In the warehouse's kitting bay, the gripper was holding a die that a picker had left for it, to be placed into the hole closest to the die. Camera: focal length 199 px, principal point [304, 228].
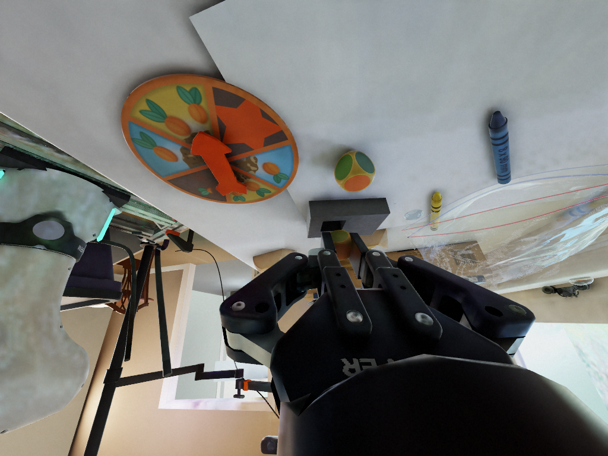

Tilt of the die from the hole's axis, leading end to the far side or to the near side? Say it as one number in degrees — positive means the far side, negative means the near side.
+33

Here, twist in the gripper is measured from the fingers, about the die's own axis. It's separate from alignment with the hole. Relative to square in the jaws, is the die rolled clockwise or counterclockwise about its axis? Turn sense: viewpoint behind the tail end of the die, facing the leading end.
Counterclockwise

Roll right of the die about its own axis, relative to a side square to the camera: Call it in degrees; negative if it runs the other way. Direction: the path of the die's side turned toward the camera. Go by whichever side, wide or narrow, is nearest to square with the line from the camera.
+6

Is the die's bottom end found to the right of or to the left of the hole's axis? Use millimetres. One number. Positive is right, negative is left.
+2.6

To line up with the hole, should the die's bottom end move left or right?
Left

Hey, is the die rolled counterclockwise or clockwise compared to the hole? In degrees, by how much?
12 degrees counterclockwise

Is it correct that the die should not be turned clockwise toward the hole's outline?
No
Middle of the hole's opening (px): [332, 226]
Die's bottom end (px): [337, 238]
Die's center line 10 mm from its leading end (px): [339, 245]
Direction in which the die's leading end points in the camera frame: [0.00, -0.52, 0.86]
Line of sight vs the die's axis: 35 degrees
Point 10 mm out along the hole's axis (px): [334, 235]
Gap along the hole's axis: 13.5 mm
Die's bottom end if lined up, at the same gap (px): [334, 239]
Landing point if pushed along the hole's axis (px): [335, 225]
